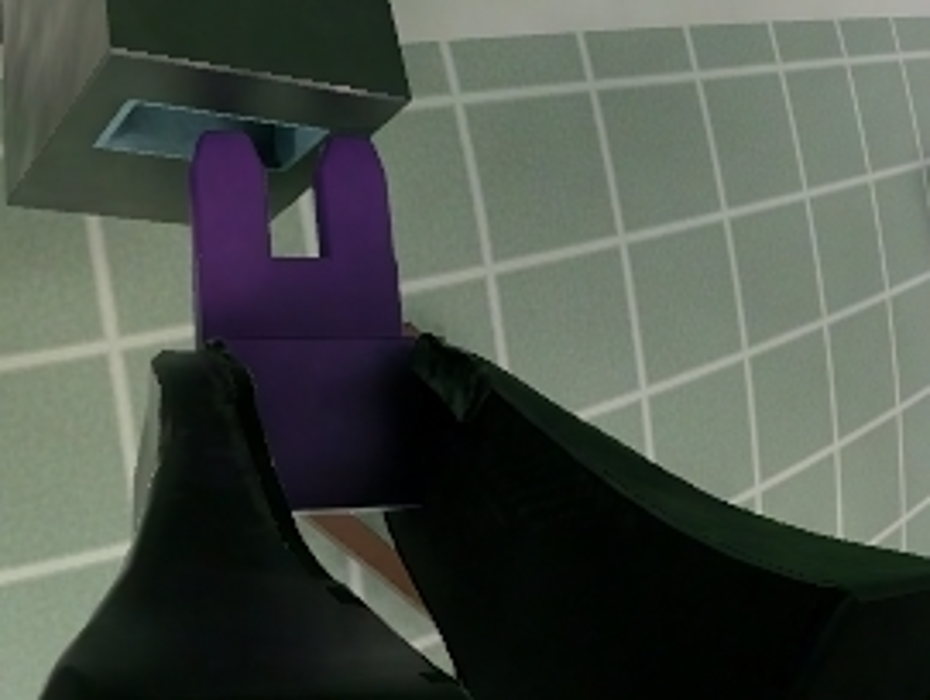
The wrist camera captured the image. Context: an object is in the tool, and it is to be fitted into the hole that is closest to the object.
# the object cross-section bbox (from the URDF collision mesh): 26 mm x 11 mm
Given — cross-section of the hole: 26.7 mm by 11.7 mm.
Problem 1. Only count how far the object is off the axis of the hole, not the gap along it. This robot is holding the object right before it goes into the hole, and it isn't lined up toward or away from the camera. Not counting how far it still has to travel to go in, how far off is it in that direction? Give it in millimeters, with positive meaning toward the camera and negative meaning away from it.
+2.1 mm

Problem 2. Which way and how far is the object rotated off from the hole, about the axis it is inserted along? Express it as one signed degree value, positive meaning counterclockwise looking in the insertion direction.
+12.5°

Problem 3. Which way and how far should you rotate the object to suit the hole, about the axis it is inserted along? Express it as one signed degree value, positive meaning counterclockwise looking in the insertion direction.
-12.5°

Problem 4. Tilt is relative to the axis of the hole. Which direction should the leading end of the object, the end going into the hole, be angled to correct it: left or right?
left

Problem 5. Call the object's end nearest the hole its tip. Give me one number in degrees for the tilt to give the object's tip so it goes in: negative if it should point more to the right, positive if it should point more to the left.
+2.3°

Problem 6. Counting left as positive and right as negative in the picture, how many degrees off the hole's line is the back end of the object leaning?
2.3°

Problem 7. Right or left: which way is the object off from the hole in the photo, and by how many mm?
Right, 9.5 mm

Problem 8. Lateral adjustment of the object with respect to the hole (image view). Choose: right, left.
Left

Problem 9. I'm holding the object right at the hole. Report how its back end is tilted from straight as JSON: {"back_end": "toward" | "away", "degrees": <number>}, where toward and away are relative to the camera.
{"back_end": "away", "degrees": 5.0}

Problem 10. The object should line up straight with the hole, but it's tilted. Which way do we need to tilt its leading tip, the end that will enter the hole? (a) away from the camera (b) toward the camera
a

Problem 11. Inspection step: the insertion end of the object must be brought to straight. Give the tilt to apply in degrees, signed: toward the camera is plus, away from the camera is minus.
-5.0°
